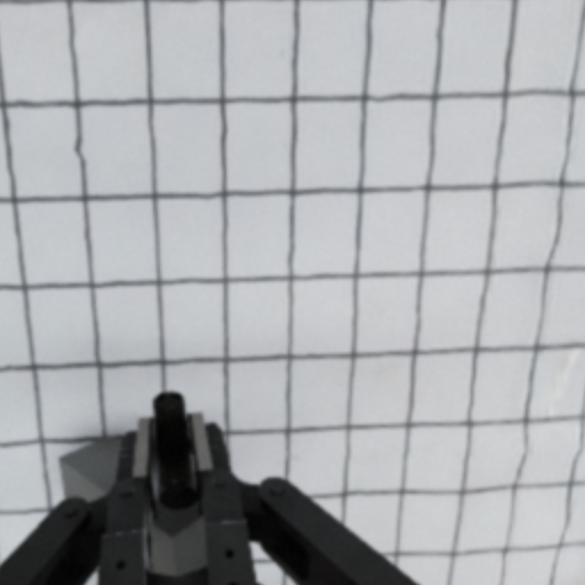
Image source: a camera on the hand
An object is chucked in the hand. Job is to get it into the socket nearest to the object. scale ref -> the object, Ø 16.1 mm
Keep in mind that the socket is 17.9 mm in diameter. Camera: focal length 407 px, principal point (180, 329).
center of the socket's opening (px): (178, 497)
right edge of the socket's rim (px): (198, 495)
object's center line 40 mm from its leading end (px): (169, 406)
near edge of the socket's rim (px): (180, 509)
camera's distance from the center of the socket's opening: 20.1 cm
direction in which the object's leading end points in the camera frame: [0.08, 0.92, 0.38]
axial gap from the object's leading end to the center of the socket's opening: 5.1 mm
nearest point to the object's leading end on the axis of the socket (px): (178, 487)
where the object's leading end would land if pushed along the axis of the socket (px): (177, 488)

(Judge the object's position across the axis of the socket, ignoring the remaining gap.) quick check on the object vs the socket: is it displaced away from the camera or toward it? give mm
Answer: away from the camera, 6.8 mm

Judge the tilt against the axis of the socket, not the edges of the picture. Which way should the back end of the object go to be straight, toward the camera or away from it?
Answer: Away from the camera, by 10°.
